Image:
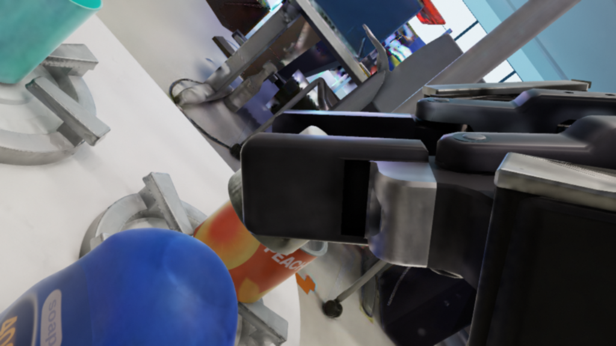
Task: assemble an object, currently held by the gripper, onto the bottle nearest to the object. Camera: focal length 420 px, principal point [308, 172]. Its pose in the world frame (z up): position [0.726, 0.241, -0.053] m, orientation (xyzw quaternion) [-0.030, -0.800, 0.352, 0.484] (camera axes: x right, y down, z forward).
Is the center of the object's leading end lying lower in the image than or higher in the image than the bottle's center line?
Higher
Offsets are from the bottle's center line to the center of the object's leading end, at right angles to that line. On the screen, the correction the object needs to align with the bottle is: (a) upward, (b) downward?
(b) downward
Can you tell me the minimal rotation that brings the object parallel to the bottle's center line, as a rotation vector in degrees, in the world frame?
[0, -1, 0]
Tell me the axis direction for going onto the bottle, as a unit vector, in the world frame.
[0.00, 0.00, -1.00]
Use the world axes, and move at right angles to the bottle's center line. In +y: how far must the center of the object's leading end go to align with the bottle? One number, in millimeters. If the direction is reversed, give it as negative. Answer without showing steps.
5.2
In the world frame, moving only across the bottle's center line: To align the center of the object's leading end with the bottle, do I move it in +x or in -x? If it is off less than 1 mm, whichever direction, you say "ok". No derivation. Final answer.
-x
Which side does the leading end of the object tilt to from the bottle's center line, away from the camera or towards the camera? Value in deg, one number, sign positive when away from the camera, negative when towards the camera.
1
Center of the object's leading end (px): [263, 213]
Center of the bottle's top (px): [214, 278]
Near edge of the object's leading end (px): [243, 226]
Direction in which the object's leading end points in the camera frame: [-0.75, 0.59, 0.30]
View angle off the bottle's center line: 55 degrees
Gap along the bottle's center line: 23.2 mm
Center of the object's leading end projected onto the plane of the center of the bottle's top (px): [202, 260]
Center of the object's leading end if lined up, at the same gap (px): [276, 231]
